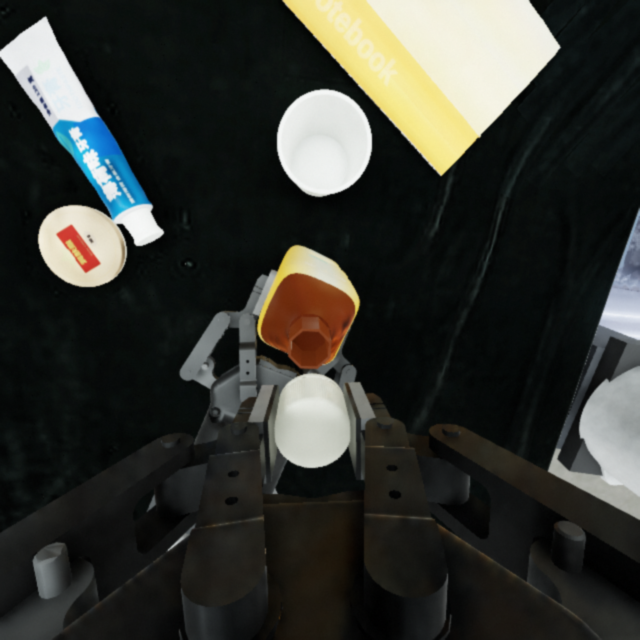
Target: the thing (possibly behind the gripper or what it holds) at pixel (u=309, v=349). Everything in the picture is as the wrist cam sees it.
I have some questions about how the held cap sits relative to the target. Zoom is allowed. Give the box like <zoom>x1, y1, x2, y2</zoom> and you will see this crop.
<zoom>210, 290, 420, 500</zoom>
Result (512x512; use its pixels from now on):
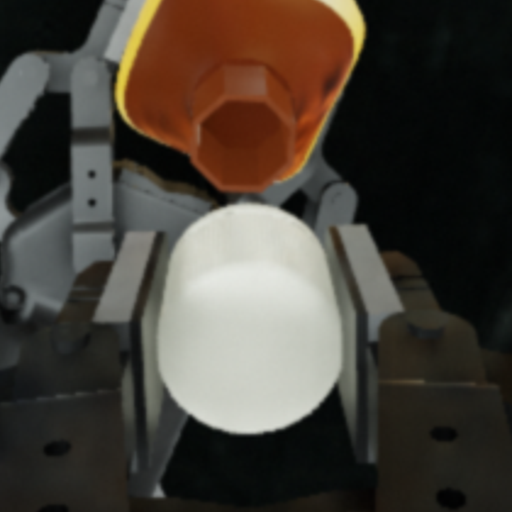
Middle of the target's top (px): [242, 144]
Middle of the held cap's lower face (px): [248, 280]
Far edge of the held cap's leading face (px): [251, 354]
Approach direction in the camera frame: [-0.04, -0.29, 0.96]
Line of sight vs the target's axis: 21.4 degrees
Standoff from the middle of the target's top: 31.6 mm
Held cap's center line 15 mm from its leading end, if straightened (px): [250, 327]
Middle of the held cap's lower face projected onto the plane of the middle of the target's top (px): [245, 204]
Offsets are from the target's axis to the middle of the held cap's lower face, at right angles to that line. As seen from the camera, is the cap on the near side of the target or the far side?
far
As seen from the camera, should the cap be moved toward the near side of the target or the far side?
near
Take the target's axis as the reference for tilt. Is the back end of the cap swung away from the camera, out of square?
No
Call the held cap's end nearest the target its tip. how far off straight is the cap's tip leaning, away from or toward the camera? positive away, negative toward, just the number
+5.0°
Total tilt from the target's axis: 5.0 degrees
